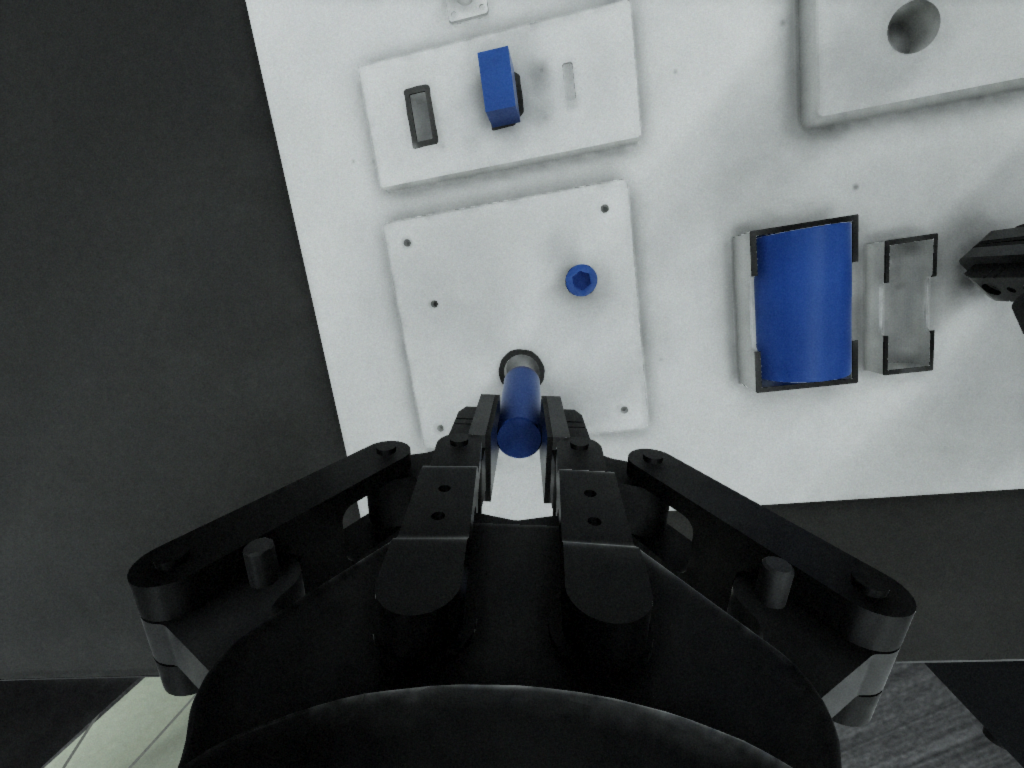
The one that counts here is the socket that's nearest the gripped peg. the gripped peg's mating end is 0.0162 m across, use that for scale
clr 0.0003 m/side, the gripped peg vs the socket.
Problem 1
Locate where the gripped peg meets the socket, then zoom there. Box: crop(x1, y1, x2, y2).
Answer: crop(450, 330, 570, 450)
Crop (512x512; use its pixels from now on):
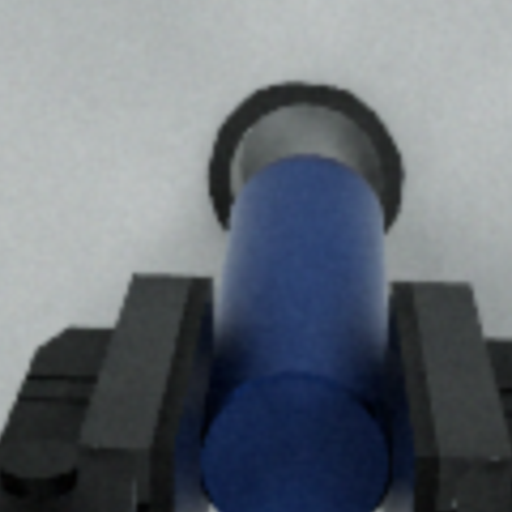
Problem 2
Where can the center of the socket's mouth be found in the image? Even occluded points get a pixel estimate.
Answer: (305, 180)
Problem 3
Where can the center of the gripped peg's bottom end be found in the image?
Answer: (306, 225)
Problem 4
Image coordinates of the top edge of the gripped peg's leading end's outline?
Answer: (306, 152)
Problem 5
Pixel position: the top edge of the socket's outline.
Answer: (306, 103)
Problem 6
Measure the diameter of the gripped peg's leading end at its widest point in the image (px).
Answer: 154 px
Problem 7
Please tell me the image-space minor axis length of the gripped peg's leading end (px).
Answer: 142 px
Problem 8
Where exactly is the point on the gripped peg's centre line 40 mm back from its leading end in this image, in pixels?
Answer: (297, 403)
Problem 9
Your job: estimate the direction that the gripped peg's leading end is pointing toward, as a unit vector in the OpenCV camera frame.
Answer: [0.04, -0.38, 0.92]
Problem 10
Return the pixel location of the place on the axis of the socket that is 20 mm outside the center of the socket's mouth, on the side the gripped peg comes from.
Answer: (283, 215)
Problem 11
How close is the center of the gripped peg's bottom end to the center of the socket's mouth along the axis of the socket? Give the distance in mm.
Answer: Can't tell exactly when looking along the axis: about 0 to 22 mm. A side view would help.
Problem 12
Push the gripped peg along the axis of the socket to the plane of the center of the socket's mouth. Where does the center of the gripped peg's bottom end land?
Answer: (319, 202)
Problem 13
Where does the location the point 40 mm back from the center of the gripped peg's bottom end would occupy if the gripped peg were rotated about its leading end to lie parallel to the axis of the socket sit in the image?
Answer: (252, 319)
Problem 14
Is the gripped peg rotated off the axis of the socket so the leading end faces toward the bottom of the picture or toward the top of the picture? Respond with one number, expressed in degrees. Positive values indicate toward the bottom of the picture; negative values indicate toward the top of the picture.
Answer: -10.7
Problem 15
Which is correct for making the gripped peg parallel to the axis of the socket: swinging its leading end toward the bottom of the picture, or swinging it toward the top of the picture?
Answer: Down
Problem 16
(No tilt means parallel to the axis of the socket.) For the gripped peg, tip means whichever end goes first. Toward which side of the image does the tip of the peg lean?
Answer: Left
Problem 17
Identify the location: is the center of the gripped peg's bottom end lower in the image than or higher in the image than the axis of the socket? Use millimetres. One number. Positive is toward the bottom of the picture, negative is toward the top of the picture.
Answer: 2
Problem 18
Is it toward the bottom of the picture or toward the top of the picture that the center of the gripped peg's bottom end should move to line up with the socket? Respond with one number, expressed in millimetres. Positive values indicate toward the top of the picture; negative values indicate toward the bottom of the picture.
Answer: 2
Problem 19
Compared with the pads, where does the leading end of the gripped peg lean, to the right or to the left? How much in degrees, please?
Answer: Right, 0.5 deg
